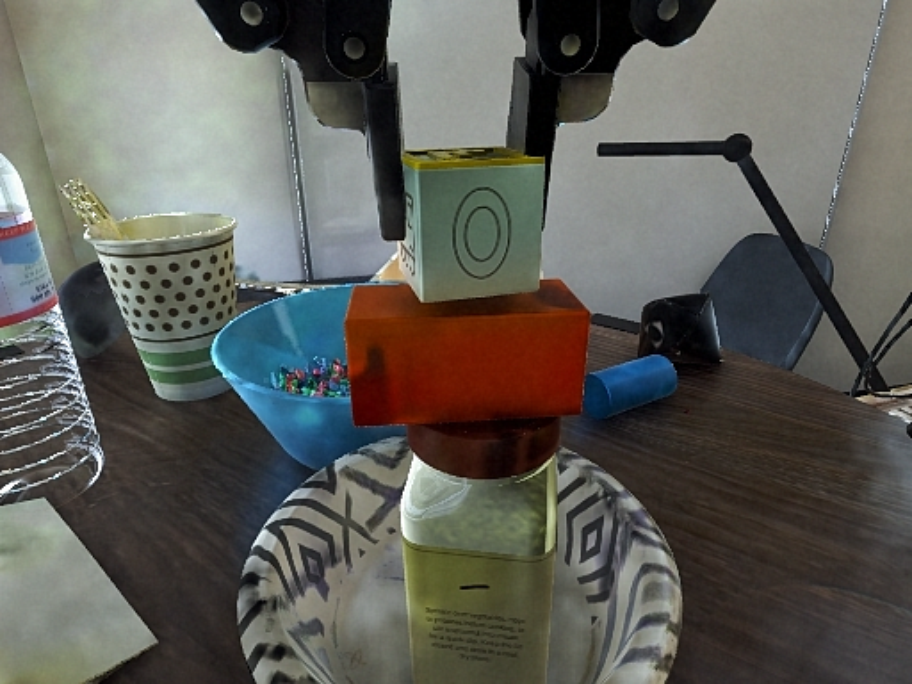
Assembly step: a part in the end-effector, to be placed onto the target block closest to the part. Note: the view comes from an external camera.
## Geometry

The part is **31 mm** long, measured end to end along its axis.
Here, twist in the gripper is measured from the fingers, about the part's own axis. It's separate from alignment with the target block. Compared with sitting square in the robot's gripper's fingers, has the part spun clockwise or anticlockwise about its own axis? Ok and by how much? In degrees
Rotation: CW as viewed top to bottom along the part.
10.8 degrees anticlockwise
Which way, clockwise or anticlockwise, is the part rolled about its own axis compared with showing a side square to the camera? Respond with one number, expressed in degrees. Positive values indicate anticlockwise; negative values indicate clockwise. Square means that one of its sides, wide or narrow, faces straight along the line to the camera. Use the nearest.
15.3
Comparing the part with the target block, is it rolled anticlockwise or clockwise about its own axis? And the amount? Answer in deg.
9.3 degrees anticlockwise
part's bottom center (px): (464, 280)
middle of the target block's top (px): (463, 296)
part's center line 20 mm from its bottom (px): (463, 201)
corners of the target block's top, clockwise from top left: (352, 284), (561, 277), (593, 311), (342, 321)
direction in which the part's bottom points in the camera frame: [0.02, 0.92, 0.40]
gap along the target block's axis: 4.4 mm
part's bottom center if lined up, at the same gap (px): (463, 280)
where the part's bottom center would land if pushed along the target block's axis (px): (464, 296)
